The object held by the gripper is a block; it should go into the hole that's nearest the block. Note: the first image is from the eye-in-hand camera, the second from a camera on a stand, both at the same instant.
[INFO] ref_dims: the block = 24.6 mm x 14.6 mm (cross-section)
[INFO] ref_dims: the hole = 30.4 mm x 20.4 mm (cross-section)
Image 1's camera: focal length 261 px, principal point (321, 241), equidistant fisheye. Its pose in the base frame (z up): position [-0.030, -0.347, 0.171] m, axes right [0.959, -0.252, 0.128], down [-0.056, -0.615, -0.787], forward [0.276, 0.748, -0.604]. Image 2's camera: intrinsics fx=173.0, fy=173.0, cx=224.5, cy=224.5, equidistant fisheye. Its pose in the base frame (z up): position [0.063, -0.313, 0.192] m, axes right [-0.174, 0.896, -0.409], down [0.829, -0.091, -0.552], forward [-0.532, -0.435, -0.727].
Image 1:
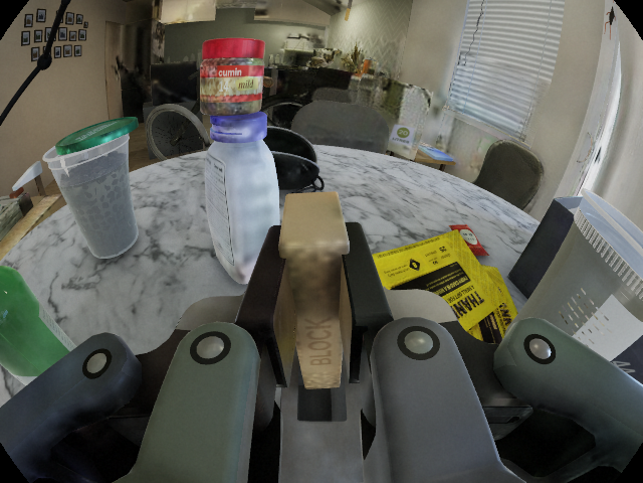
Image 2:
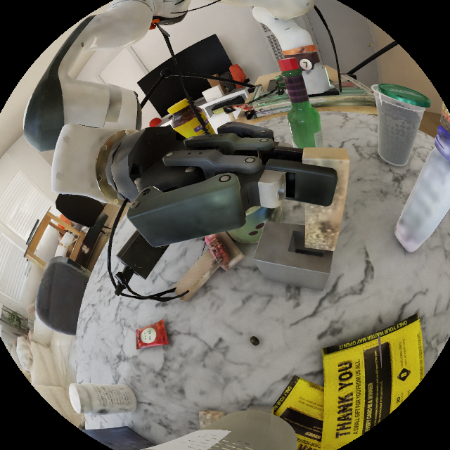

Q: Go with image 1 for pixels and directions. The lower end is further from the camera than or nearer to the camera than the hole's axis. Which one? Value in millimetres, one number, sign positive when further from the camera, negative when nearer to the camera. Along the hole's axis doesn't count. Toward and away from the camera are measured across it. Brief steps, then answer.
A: Image 1: lower end at (321, 364), hole at (321, 388)
Image 2: lower end at (320, 242), hole at (307, 243)
Let g be the gap along the axis, d the offset away from image 1's camera, and s the offset to the right in image 1
s ≈ -3.8 mm
In image 1 it looks 10.4 mm out along the axis: 0.37 g + 0.93 d + 0.04 s = 10.4
In image 2 it looks 0.3 mm out along the axis: 0.47 g - 0.43 d - 0.77 s = 0.3
Solving: g = 3.5 mm, d = 9.9 mm
So: 9.9
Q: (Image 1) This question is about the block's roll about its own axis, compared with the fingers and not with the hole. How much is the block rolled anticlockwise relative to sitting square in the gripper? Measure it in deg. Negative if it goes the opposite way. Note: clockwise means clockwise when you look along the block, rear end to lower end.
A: 2
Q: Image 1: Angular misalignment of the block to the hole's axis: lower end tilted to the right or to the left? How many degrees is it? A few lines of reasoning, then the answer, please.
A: Lower end at (321, 364)
50 mm back along its center line: (316, 287)
If it were straight, that would be at (342, 291)
The difference has a component of 25.6 px to the left
At about 3.34 px/mm, that's 25.6 / 3.34 = 7.7 mm
Its rear end leans asin(7.7 / 50) = 9° that way, so its lower end points to the right
So: 9° right
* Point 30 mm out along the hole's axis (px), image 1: (333, 359)
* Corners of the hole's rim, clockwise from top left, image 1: (299, 357), (342, 359), (347, 421), (297, 420)
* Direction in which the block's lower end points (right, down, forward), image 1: [0.03, 0.81, 0.59]
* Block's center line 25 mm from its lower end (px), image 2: (323, 220)
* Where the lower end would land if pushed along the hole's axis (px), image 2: (320, 244)
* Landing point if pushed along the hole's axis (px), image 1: (320, 367)
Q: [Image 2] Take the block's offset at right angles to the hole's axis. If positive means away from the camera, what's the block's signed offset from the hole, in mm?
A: -0.7 mm
